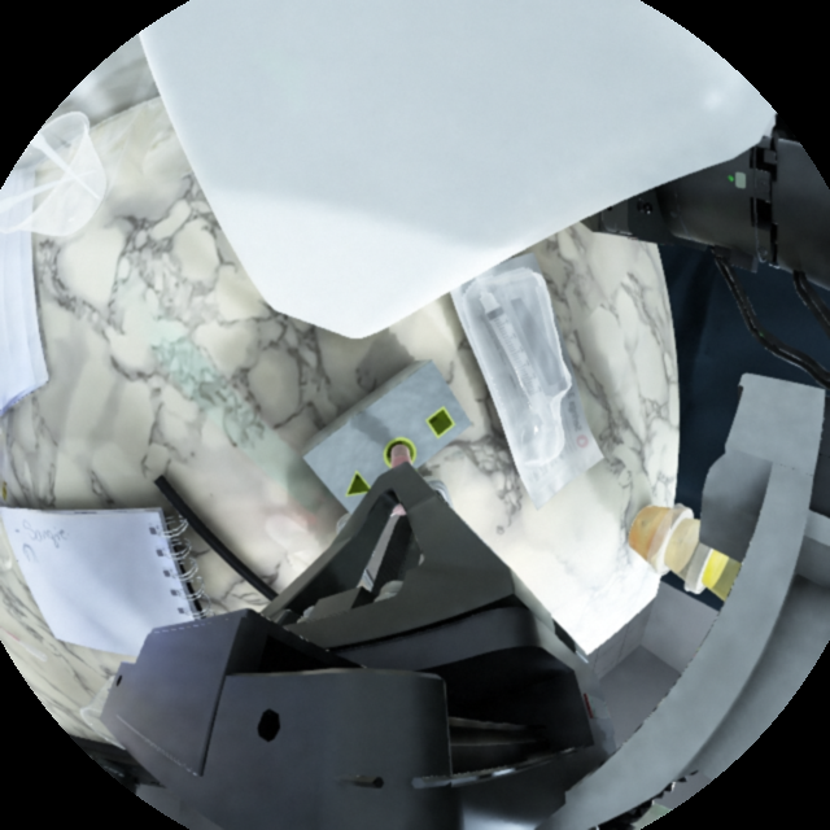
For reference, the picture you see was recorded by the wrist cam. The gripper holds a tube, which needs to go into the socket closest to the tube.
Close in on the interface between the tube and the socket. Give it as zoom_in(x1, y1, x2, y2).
zoom_in(340, 370, 470, 500)
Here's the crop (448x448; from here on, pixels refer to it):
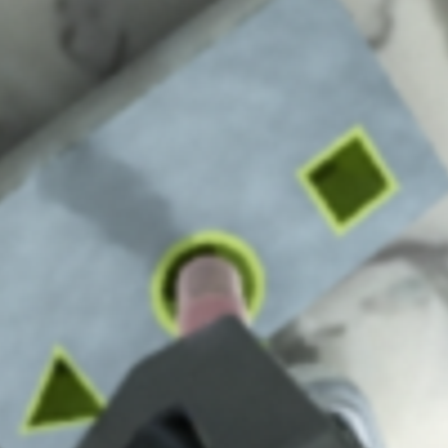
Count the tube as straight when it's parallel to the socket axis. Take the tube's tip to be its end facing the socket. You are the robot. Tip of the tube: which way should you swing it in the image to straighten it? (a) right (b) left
b
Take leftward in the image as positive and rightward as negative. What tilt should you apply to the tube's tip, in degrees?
12.1°
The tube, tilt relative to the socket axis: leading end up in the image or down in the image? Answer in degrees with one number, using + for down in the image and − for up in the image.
-17.6
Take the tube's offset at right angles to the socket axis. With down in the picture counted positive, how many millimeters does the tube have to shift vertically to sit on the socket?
2 mm
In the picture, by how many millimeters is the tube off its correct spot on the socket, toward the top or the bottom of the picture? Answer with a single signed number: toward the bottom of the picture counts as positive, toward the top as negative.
-2 mm
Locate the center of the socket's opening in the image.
(208, 289)
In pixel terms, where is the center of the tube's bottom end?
(208, 282)
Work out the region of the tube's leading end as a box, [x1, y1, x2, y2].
[177, 255, 239, 307]
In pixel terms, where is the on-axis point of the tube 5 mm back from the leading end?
(210, 303)
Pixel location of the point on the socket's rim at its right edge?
(255, 285)
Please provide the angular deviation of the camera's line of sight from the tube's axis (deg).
32.0°
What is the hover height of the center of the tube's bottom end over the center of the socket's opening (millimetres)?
3 mm
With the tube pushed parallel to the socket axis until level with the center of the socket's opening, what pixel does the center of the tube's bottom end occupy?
(202, 277)
